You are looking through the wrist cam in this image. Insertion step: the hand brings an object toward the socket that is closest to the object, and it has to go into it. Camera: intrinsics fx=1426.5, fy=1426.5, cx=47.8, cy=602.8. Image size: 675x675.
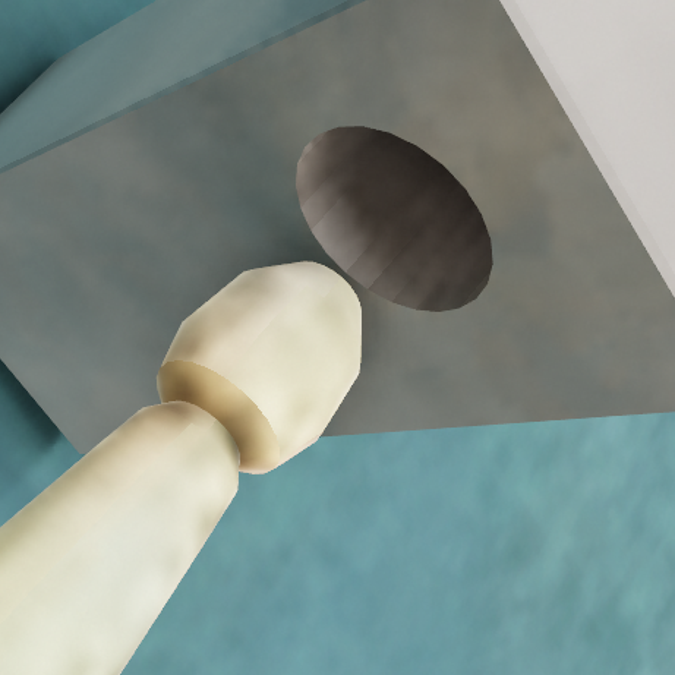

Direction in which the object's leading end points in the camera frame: [0.63, -0.72, 0.30]
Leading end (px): (336, 282)
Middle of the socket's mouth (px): (390, 223)
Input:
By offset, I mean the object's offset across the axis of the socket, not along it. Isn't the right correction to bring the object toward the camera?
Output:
Yes
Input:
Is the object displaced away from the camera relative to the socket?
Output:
Yes
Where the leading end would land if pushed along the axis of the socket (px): (344, 273)
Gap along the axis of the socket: 1.1 mm
